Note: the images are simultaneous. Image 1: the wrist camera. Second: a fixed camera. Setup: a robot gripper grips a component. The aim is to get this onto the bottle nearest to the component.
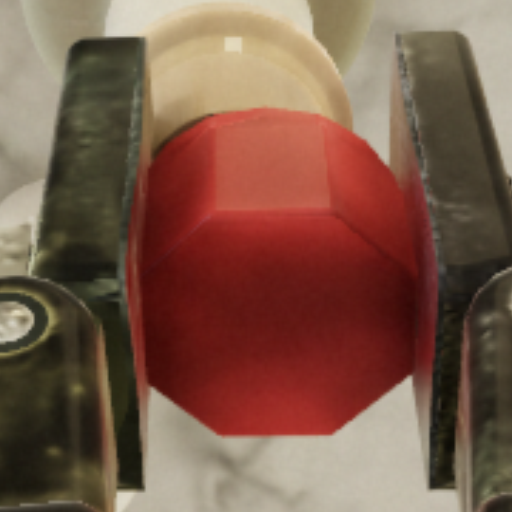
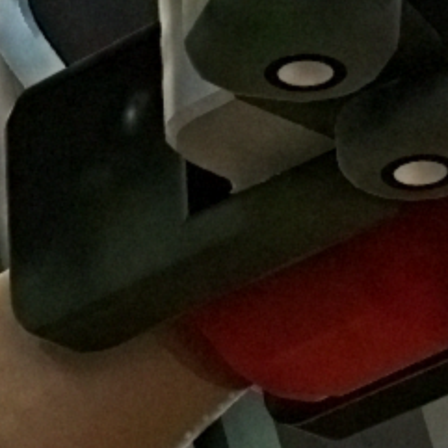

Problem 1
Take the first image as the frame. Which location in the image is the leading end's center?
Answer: [267, 222]
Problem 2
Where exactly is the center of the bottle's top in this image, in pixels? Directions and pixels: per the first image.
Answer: [234, 202]
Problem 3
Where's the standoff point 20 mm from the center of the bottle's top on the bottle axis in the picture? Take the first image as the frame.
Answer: [248, 292]
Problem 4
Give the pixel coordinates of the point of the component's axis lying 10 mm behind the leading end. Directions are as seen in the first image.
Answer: [271, 293]
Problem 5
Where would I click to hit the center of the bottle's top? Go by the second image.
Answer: [189, 294]
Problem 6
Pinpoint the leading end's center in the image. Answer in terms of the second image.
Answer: [266, 258]
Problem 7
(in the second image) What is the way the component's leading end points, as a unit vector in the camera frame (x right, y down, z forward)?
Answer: [-0.70, 0.32, 0.64]
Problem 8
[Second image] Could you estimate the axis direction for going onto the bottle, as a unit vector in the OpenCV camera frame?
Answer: [-0.70, 0.51, 0.49]
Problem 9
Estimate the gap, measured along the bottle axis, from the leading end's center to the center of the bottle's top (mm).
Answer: 6.3
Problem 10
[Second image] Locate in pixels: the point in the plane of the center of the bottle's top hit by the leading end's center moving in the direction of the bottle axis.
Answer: [209, 299]
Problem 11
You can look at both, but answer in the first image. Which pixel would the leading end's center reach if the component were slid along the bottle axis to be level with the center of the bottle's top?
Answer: [262, 197]
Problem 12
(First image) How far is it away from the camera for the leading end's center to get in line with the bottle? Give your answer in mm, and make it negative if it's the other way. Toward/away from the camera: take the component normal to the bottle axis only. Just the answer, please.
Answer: 0.0
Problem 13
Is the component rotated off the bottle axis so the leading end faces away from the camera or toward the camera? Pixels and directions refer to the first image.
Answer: toward
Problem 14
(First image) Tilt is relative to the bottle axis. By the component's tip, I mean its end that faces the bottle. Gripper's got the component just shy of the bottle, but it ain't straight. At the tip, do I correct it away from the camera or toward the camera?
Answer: Away
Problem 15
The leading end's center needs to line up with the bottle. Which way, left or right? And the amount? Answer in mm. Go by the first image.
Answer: 2.6 mm left
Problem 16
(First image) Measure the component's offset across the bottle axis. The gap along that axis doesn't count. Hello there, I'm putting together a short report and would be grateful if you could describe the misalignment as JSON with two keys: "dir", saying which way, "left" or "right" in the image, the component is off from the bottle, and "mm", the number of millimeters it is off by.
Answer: {"dir": "right", "mm": 2.6}
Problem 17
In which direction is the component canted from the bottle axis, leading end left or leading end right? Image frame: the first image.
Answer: right
